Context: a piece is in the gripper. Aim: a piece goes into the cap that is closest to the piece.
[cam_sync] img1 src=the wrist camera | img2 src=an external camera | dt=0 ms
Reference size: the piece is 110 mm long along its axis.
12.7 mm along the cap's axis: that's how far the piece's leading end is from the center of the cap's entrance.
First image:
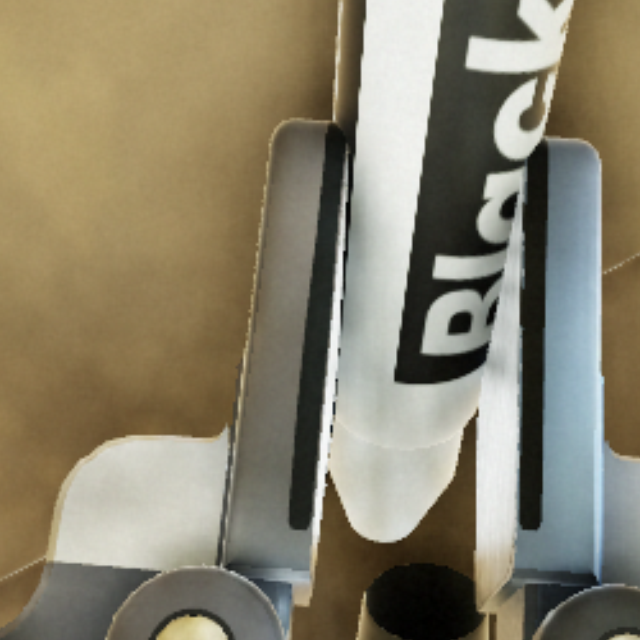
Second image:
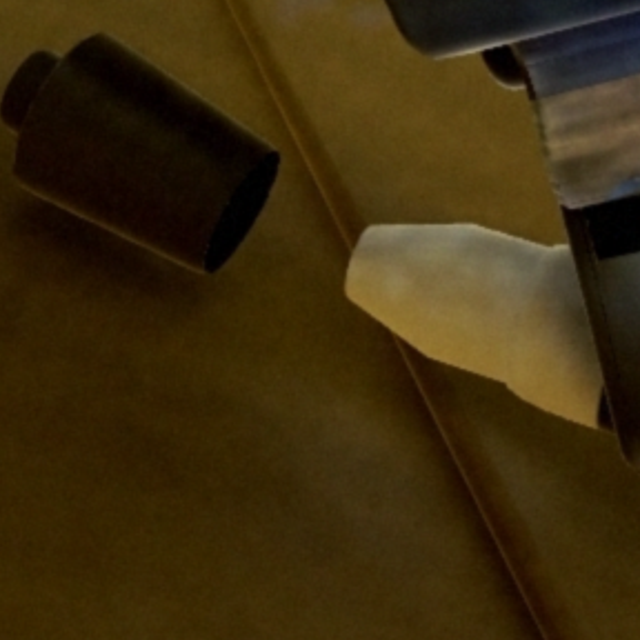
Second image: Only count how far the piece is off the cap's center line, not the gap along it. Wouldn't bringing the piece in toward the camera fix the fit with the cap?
Yes

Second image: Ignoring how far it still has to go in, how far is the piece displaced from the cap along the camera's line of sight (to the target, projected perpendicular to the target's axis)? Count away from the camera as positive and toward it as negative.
+5.6 mm

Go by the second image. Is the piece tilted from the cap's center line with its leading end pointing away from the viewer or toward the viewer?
away

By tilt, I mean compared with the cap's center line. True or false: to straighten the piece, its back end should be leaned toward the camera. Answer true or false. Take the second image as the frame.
false

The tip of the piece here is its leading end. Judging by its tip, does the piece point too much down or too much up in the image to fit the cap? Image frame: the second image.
down

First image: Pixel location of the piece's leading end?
[382, 514]

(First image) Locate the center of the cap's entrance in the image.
[425, 603]

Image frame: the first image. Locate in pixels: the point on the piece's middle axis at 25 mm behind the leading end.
[405, 352]

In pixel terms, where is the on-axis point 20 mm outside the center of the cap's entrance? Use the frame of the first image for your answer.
[437, 466]

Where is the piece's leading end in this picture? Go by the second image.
[361, 262]

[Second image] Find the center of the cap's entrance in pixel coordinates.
[239, 211]

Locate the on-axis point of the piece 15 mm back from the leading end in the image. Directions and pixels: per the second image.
[496, 305]

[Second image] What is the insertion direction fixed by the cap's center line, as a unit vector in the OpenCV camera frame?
[-0.82, -0.50, 0.27]

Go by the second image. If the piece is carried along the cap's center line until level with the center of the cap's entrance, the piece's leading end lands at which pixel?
[258, 203]

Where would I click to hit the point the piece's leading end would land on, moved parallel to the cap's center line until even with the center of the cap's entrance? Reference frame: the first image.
[377, 599]

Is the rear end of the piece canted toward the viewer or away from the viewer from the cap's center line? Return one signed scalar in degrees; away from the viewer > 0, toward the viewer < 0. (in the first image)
-13

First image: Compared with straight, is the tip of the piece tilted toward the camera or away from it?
The tip is tilted 13° away from the camera.

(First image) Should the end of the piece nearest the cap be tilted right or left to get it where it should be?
right

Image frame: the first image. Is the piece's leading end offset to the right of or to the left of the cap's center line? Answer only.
left
